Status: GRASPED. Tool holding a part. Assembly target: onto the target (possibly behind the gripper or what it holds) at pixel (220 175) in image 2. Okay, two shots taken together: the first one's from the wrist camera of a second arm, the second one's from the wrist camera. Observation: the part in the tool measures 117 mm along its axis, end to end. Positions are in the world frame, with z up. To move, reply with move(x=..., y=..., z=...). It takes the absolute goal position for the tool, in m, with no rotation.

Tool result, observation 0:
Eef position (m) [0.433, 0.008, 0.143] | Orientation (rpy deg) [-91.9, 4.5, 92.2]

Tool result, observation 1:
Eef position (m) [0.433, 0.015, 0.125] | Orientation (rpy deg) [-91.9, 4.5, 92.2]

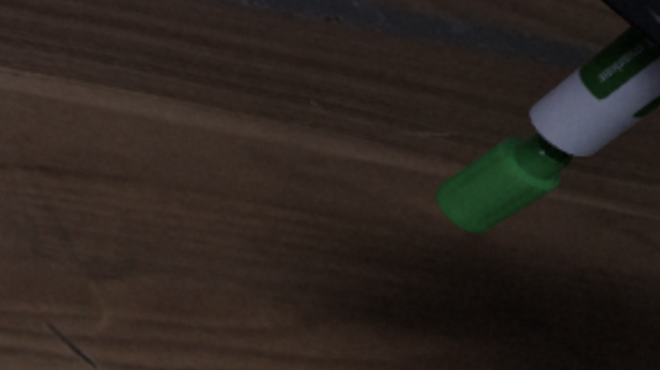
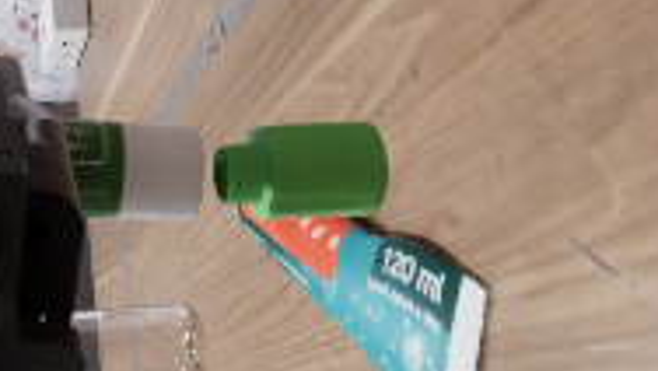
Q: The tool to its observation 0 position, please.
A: move(x=0.433, y=0.008, z=0.143)
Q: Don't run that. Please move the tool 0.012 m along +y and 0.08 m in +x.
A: move(x=0.513, y=0.027, z=0.125)
